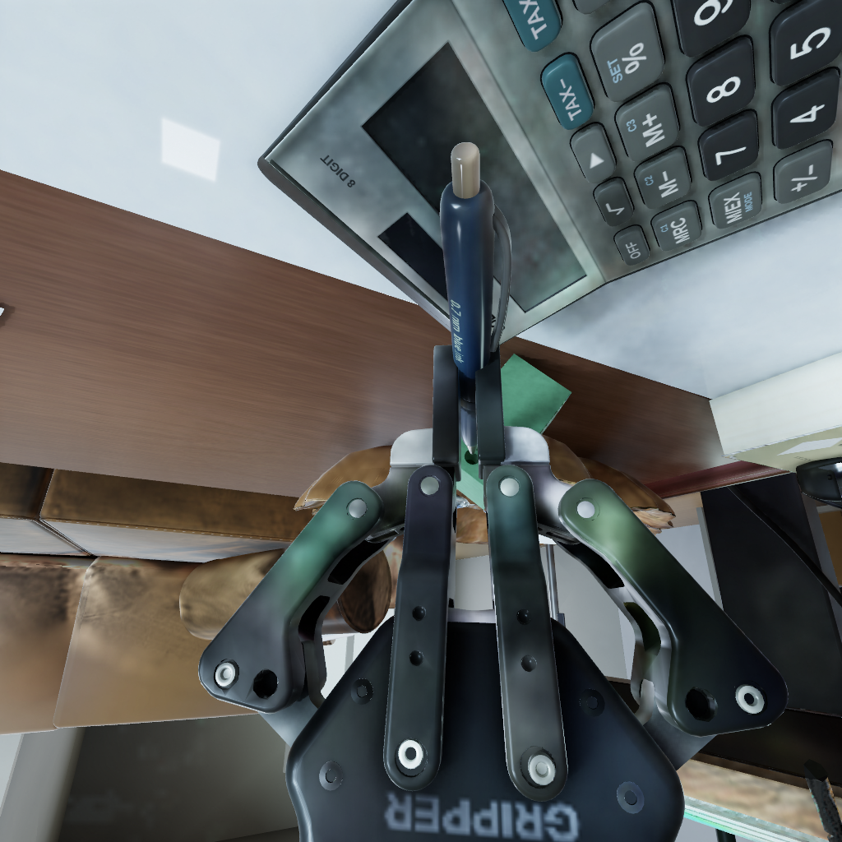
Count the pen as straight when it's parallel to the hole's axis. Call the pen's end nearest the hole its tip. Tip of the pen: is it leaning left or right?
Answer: Right.
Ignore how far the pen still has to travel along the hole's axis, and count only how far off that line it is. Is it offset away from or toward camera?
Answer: Away
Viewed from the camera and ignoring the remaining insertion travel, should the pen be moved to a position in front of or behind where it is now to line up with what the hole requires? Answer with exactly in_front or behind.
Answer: in_front
